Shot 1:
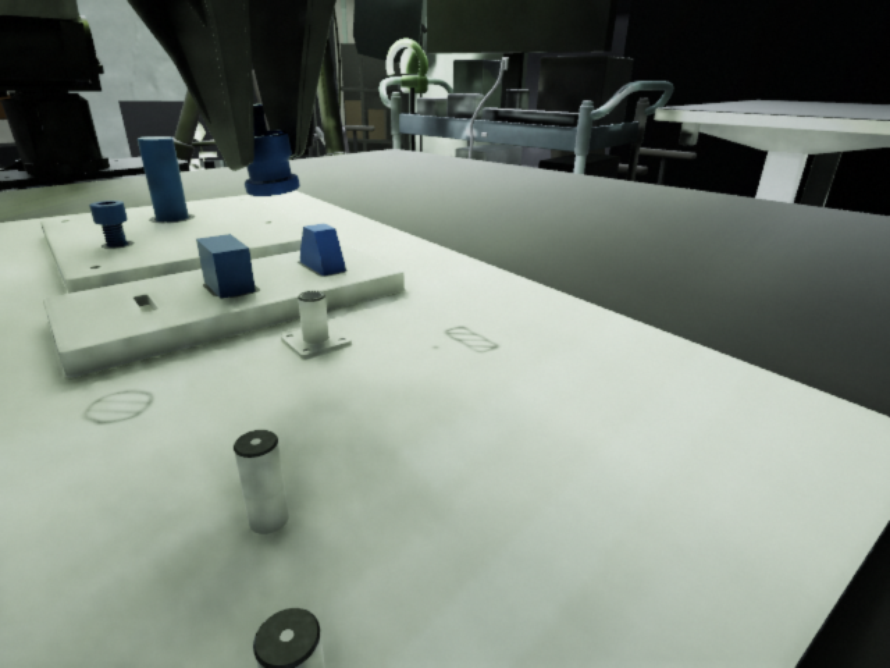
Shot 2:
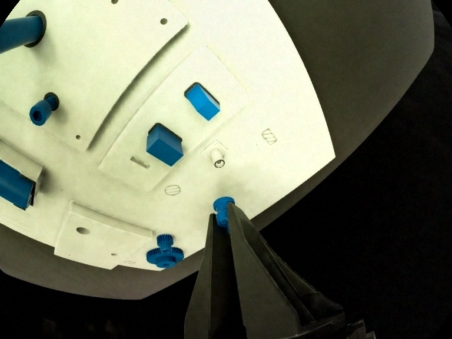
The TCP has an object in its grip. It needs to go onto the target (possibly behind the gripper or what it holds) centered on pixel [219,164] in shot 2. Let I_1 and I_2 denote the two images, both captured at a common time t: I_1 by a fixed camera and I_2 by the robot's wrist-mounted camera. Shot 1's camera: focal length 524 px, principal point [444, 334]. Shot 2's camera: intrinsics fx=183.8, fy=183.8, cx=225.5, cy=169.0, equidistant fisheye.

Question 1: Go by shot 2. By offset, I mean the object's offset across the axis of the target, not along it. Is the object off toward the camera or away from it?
away
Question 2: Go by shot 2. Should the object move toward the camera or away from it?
toward
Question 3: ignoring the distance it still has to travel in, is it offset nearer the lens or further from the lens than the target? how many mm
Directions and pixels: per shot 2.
further from the lens, 1.7 mm
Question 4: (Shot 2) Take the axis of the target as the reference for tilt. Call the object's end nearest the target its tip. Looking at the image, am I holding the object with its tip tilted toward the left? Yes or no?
No
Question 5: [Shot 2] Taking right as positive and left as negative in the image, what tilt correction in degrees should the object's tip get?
-5°
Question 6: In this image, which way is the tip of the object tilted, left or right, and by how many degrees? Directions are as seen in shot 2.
Right, 5 degrees
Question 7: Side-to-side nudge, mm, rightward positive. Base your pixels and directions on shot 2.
7.3 mm
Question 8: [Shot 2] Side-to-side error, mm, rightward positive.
-7.3 mm
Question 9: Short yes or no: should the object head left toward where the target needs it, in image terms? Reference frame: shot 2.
No
